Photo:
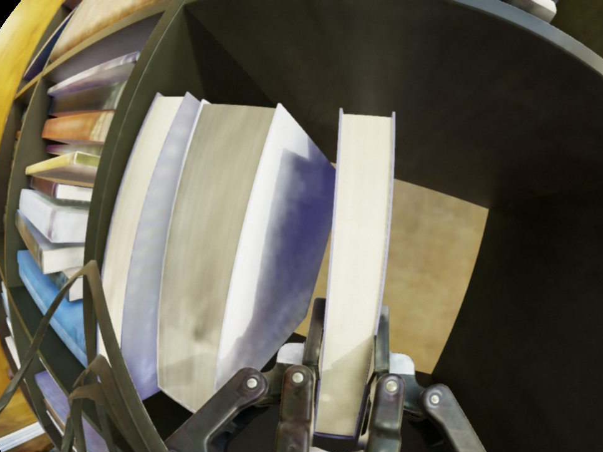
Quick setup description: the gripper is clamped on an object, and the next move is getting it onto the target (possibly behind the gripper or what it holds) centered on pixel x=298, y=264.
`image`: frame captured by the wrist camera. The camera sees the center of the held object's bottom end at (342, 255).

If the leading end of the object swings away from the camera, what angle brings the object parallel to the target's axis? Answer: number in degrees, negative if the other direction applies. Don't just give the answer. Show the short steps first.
If it were straight, the object would be seen about 84° from end-on
It's seen about 87° from end-on
Its tail end leans 87 - 84 = 3° farther from the camera, so its leading end points closer to the camera
Answer: 3
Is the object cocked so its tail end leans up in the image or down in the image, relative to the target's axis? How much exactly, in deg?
Up, 12°
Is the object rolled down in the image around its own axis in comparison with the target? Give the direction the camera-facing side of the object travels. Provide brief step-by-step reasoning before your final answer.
Across its leading end, its midline runs from (334, 341) to (349, 157)
Matched to the target, that would run from (333, 343) to (349, 158)
So it's rolled about 3° down in the image
Answer: Yes
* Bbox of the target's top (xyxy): [212, 100, 344, 423]
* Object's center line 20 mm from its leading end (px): (365, 257)
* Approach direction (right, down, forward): [-0.93, -0.28, 0.22]
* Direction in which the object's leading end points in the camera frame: [-0.98, -0.09, 0.16]
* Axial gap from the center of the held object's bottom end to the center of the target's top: 36.3 mm
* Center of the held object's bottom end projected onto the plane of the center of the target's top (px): (303, 243)
